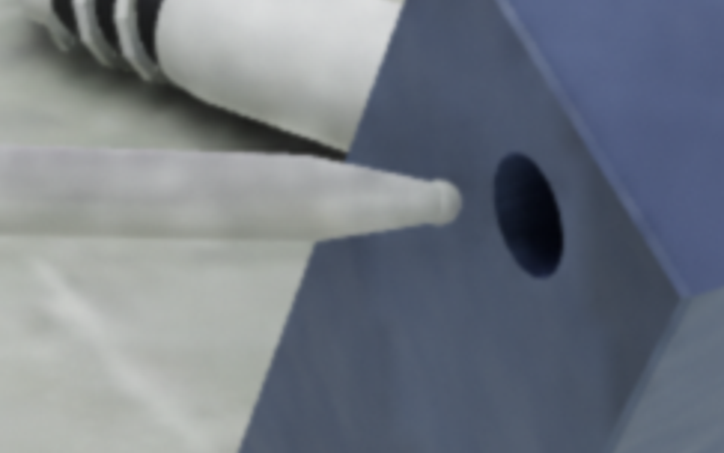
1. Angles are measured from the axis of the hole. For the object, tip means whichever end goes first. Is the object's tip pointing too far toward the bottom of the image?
Yes
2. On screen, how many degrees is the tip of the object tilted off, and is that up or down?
14°, down
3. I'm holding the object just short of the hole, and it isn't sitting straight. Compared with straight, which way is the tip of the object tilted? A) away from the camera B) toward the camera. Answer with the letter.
A
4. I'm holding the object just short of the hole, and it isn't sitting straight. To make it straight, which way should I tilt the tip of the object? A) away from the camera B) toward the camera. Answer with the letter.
B
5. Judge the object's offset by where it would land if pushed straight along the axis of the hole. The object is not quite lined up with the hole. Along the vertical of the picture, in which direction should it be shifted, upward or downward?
Downward
